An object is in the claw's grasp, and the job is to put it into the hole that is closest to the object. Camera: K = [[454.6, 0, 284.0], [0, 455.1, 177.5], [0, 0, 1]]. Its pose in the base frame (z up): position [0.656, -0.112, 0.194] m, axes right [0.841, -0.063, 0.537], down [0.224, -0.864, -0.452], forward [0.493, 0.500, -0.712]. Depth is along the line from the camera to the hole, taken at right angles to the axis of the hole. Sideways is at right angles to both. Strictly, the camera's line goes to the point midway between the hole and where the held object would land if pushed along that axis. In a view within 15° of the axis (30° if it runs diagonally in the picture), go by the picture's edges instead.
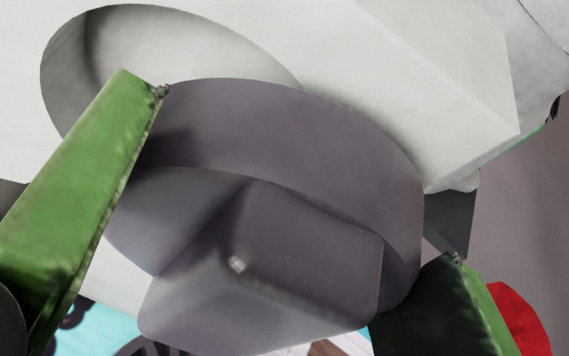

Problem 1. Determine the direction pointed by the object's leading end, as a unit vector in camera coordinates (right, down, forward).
[0.22, -0.81, 0.55]

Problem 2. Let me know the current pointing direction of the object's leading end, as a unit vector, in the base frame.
[0.27, 0.96, 0.09]

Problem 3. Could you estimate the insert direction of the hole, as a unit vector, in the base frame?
[0.33, 0.94, 0.00]

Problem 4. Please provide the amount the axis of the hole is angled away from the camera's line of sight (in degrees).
51 deg

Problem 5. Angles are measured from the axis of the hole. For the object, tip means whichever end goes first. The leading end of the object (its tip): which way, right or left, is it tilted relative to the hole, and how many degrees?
Left, 2°

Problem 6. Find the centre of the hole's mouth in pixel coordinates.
(185, 143)

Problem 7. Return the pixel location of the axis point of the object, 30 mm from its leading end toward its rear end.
(225, 335)

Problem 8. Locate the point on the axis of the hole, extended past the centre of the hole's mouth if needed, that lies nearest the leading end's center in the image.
(176, 162)

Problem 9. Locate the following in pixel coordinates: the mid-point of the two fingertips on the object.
(285, 213)

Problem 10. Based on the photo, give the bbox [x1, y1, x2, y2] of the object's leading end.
[120, 75, 424, 258]

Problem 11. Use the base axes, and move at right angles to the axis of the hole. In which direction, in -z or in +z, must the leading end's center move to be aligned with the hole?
-z

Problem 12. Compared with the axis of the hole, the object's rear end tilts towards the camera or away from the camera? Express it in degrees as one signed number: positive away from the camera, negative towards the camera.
+6

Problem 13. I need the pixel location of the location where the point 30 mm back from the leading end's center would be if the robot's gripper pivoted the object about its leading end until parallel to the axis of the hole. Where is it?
(223, 328)

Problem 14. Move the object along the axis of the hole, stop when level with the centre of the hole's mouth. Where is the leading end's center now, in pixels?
(273, 170)

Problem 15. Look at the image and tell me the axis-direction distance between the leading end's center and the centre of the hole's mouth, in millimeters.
5.5 mm

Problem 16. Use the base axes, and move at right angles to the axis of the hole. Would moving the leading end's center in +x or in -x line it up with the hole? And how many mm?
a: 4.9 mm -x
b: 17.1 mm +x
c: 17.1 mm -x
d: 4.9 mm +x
c

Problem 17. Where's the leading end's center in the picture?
(267, 189)
